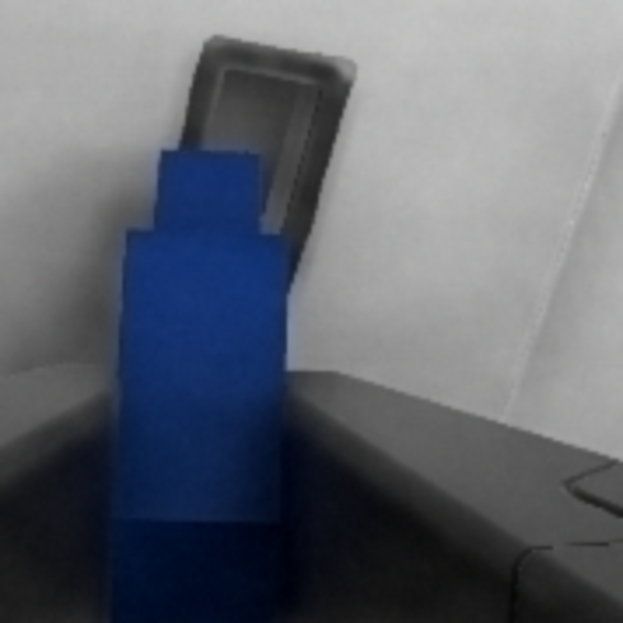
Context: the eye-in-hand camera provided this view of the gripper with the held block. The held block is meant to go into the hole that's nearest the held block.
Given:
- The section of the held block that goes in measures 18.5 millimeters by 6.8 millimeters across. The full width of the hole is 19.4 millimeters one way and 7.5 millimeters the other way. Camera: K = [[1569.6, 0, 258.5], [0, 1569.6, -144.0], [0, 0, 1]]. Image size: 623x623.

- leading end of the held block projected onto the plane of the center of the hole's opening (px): [208, 189]
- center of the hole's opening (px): [245, 187]

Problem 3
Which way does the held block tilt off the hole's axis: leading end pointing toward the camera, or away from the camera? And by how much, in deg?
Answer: toward, 7°

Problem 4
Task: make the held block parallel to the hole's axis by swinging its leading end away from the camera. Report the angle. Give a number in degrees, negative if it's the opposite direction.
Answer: 7
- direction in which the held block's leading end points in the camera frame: [0.00, -0.46, 0.89]
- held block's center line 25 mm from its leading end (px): [194, 564]
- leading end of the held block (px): [206, 256]

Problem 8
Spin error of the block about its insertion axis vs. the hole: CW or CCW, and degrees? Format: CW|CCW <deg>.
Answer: CCW 11

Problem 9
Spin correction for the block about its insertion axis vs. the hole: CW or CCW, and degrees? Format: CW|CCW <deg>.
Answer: CW 11

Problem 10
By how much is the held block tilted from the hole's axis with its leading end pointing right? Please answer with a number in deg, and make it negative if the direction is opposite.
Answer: 0
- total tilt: 7°
